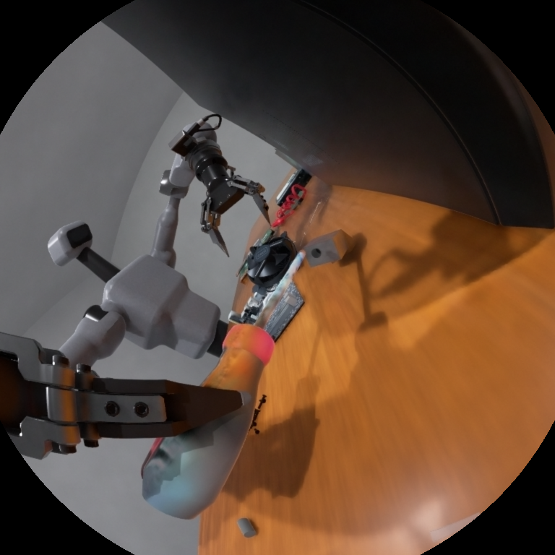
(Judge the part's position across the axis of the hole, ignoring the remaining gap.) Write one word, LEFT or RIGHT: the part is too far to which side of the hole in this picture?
LEFT

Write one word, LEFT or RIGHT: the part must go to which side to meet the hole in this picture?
RIGHT

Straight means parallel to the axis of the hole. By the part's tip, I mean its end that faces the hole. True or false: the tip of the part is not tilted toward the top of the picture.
False

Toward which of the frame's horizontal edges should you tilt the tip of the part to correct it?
Toward the bottom edge

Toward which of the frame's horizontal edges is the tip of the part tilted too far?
Toward the top edge

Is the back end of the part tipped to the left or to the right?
right

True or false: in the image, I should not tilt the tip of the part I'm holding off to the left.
True

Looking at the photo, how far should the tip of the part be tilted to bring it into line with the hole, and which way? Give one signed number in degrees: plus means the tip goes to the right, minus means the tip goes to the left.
9.6°

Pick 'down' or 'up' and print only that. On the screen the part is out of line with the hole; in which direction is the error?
up
